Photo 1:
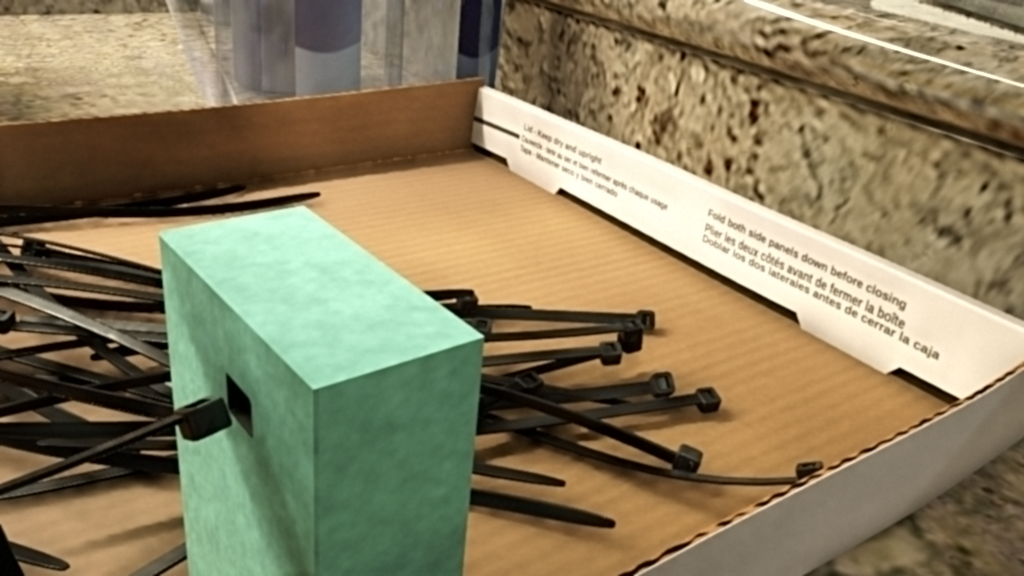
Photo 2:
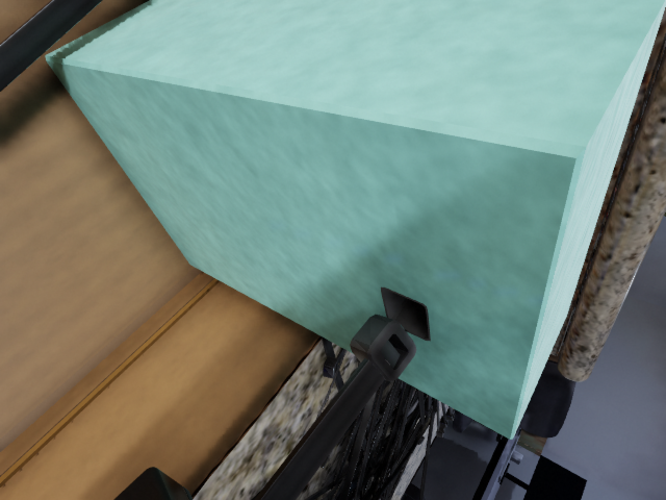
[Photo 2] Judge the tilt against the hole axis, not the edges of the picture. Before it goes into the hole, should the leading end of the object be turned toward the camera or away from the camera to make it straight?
away
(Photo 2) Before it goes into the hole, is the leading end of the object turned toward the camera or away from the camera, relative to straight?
toward
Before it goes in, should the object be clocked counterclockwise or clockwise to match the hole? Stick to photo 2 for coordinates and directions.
clockwise
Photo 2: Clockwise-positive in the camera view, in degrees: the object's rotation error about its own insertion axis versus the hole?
-27°
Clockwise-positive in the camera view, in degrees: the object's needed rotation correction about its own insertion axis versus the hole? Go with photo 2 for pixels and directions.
27°
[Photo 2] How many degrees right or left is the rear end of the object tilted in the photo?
3° left.
